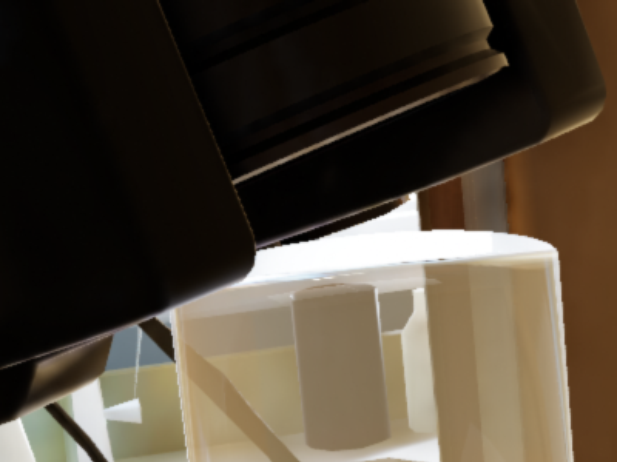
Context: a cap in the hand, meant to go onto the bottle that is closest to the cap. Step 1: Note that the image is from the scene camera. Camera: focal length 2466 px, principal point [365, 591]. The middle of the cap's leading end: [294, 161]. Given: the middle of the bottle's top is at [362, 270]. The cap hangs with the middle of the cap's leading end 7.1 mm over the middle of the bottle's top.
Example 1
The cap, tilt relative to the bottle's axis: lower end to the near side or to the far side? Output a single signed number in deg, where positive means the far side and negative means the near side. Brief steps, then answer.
If it were straight, the cap would be seen about 81° from end-on
It's seen about 91° from end-on
Its top leans 91 - 81 = 10° to the far side, so its lower end points to the near side
Final answer: -10

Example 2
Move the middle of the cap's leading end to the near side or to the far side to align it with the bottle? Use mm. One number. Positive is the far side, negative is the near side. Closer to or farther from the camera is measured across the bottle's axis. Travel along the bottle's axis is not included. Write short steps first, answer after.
Lower end at [294, 161], bottle at [362, 270]
Gap along the axis ≈ 7.1 mm
Pushed straight on, it lands at [306, 270]
Its miss has a component of 5.9 px to the far side
Scale that way ≈ 3.03 px/mm
Offset = 5.9 / 3.03 = 1.9 mm
Final answer: -1.9

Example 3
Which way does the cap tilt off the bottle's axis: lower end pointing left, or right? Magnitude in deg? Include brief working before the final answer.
Lower end at [294, 161]
10 mm back along its center line: [232, 14]
If it were straight, that would be at [278, 2]
The difference has a component of 47.5 px left
At about 15.91 px/mm, that's 47.5 / 15.91 = 3.0 mm
Its top leans asin(3.0 / 10) = 17° that way, so its lower end points right
Final answer: right, 17°

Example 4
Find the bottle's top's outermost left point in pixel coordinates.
[165, 290]

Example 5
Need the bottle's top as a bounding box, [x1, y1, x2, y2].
[165, 230, 558, 316]

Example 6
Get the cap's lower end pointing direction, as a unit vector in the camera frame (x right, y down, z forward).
[0.39, 0.91, 0.15]

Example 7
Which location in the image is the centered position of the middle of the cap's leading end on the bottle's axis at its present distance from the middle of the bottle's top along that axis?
[351, 160]
